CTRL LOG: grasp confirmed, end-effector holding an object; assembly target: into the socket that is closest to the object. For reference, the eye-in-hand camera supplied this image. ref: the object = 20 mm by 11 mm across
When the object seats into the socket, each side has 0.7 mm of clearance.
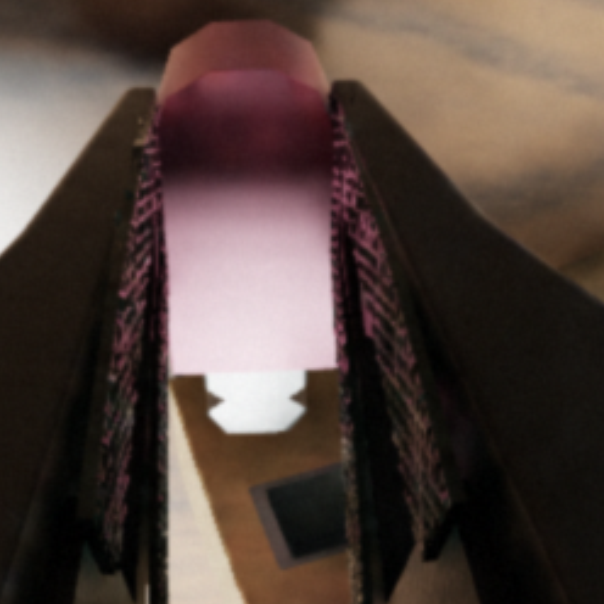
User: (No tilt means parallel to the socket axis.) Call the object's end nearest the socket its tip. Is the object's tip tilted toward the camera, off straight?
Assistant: Yes.
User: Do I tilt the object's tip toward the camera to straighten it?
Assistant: No.
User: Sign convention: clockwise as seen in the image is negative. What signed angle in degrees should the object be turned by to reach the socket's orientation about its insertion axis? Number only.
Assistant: 16
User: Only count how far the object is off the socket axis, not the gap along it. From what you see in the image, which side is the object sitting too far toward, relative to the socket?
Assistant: The left
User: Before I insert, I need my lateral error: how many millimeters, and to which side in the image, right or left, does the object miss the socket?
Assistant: 13 mm, left
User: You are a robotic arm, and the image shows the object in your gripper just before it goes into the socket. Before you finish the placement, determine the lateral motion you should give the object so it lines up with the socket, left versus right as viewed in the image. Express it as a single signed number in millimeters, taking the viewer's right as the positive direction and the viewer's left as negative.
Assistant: +13 mm
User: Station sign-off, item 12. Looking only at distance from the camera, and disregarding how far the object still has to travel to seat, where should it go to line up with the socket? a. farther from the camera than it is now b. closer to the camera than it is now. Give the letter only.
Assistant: b
